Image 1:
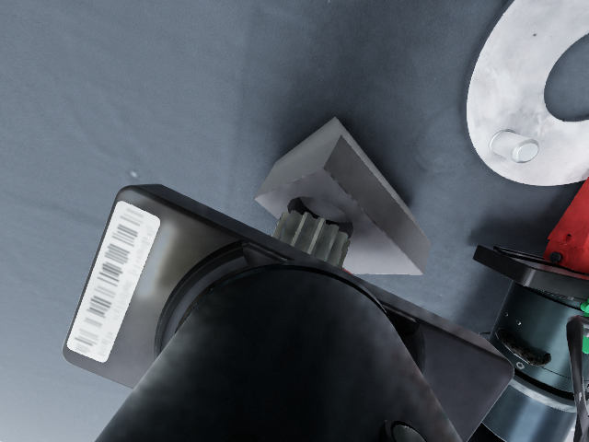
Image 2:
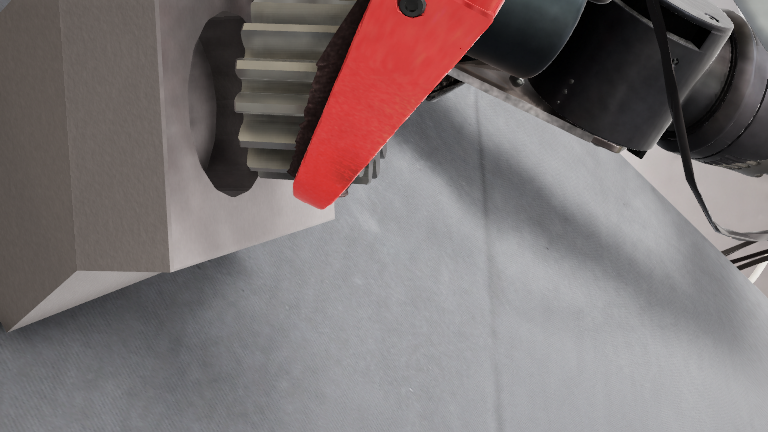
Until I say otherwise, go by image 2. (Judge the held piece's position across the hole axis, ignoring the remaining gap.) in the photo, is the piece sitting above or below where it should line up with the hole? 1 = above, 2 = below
1

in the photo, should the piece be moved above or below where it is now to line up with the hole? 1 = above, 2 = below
2

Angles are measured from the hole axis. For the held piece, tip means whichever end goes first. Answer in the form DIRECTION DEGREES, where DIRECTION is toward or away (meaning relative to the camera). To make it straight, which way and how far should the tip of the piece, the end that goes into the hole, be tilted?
away 7

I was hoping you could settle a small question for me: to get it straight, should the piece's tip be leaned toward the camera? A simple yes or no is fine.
No

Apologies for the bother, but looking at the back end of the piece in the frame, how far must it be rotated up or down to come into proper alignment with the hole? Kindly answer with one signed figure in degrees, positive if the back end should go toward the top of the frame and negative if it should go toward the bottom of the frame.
+4°

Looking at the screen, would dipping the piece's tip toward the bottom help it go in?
Yes

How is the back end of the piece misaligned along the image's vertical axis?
Tilted down

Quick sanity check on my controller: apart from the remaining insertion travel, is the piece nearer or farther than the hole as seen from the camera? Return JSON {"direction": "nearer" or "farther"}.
{"direction": "nearer"}
